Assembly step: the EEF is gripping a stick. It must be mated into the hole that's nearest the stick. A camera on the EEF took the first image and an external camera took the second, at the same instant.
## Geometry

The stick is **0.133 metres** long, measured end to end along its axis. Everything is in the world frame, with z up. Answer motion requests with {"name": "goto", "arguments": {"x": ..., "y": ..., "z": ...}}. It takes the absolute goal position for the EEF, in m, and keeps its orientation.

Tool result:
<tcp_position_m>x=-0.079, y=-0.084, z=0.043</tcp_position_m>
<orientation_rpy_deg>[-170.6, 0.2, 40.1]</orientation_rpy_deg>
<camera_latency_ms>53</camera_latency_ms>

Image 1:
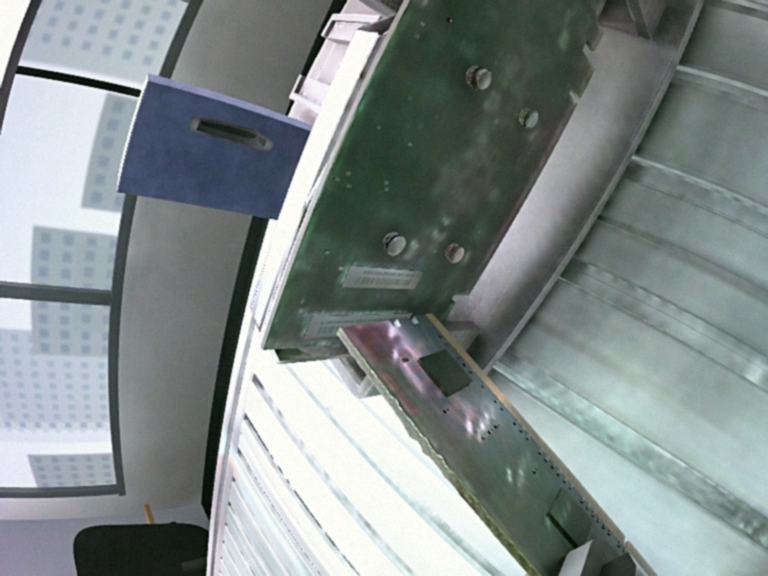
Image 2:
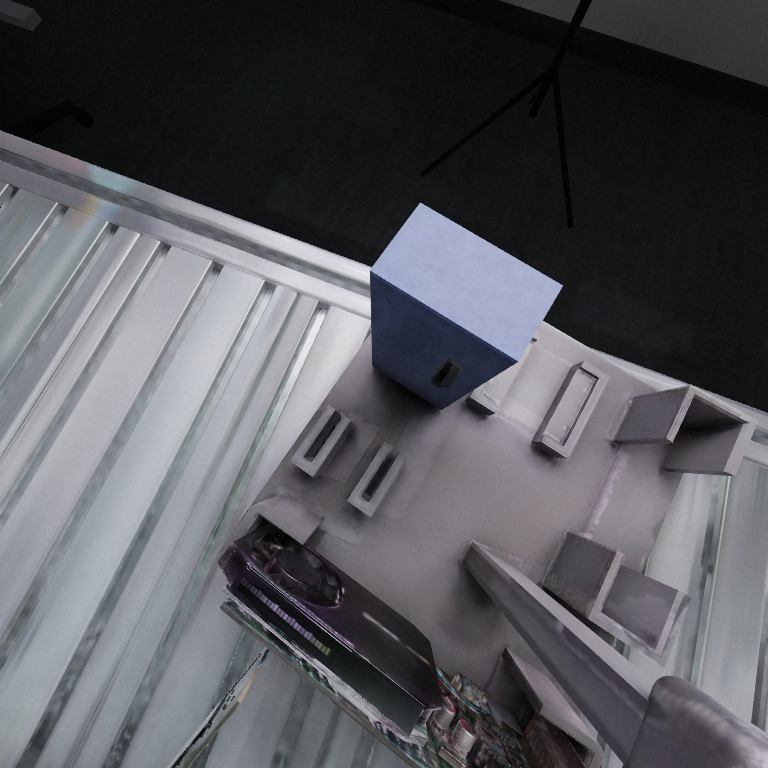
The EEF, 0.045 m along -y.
{"name": "goto", "arguments": {"x": -0.079, "y": -0.129, "z": 0.043}}
